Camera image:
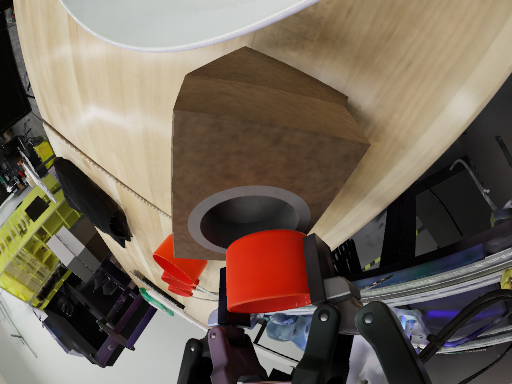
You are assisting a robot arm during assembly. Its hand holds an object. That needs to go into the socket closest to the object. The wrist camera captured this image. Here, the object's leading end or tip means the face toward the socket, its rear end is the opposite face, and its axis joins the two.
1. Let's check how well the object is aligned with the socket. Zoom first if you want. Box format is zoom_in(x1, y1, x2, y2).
zoom_in(190, 130, 390, 330)
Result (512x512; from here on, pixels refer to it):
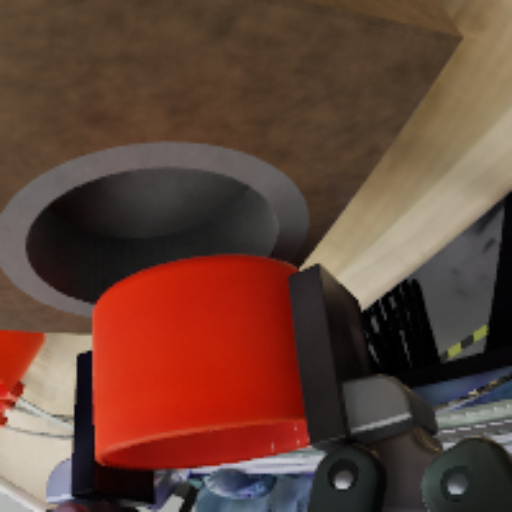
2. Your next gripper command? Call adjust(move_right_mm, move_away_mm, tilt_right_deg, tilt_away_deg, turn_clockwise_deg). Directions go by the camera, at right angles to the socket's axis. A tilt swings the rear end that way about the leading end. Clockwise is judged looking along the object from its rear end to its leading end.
adjust(-9.2, -17.2, 0, -5, 0)
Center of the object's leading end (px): [201, 299]
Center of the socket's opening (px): [153, 249]
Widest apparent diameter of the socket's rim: 252 px
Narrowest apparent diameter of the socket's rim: 140 px
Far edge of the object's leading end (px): [202, 334]
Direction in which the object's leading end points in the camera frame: [-0.10, -0.81, 0.58]
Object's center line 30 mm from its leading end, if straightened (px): [218, 423]
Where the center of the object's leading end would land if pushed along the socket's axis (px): [198, 283]
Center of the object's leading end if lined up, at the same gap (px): [155, 267]
